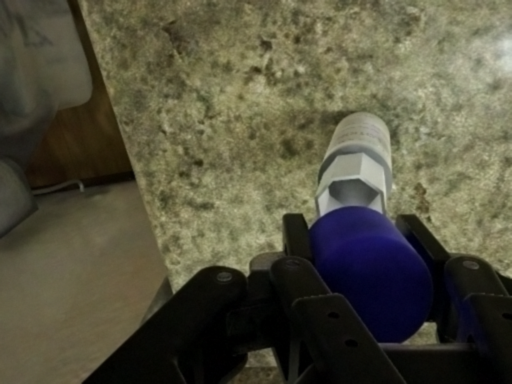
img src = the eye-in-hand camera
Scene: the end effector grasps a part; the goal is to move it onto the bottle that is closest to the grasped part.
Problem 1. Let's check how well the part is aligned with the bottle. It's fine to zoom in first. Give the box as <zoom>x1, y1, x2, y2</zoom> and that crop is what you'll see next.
<zoom>270, 154, 500, 384</zoom>
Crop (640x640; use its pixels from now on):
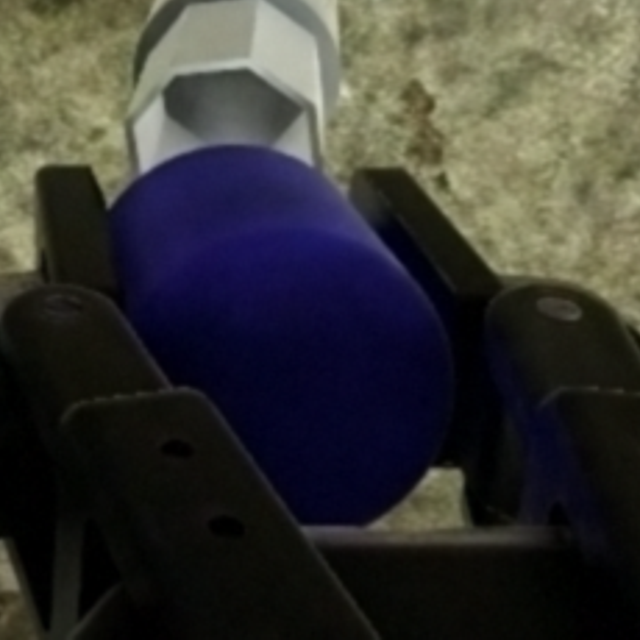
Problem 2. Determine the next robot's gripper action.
Swing the part's rear end 13.1° left and 7.4° away from the camera, pivoting on its leading end. Shift the part 3 mm left and 4 mm toward the camera. Then guide it straight on.
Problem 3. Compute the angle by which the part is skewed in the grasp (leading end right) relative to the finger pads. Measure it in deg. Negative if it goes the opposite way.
0.7
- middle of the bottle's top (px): (221, 151)
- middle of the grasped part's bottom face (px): (227, 280)
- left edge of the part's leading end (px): (85, 270)
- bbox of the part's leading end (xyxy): [85, 144, 369, 409]
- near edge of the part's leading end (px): (240, 144)
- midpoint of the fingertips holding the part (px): (212, 232)
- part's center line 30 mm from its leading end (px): (282, 391)
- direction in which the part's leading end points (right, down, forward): [0.01, -0.25, 0.97]
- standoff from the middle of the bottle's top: 33 mm
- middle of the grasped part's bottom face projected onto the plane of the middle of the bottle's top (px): (238, 175)
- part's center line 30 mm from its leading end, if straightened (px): (211, 415)
